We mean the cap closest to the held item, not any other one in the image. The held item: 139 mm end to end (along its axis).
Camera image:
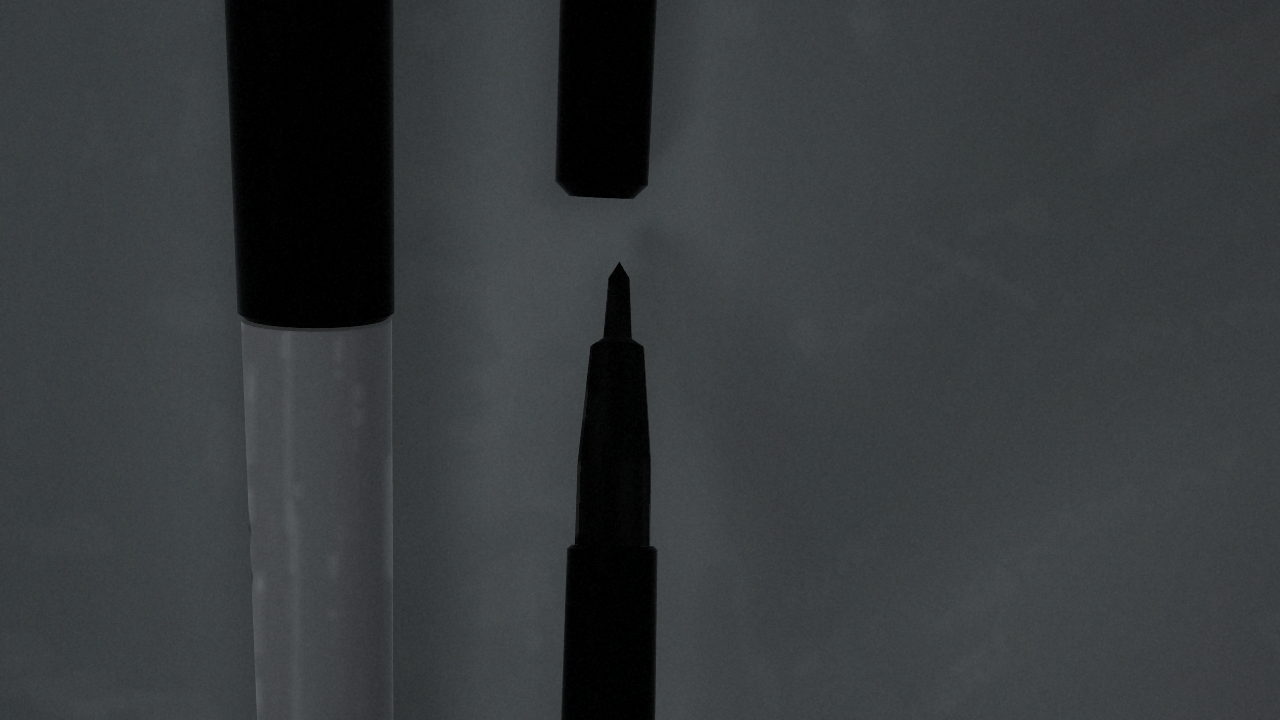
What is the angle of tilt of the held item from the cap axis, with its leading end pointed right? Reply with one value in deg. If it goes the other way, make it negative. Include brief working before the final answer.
Leading end at (619, 261)
30 mm back along its center line: (612, 530)
If it were straight, that would be at (608, 510)
The difference has a component of 3.3 px right
At about 8.8 px/mm, that's 3.3 / 8.8 = 0.4 mm
Its back end leans asin(0.4 / 30) = 1° that way, so its leading end points left
So: -1

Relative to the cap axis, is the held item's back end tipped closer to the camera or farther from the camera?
Closer
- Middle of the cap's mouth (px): (601, 197)
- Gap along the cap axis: 7.2 mm
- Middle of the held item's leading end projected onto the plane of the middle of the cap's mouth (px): (622, 197)
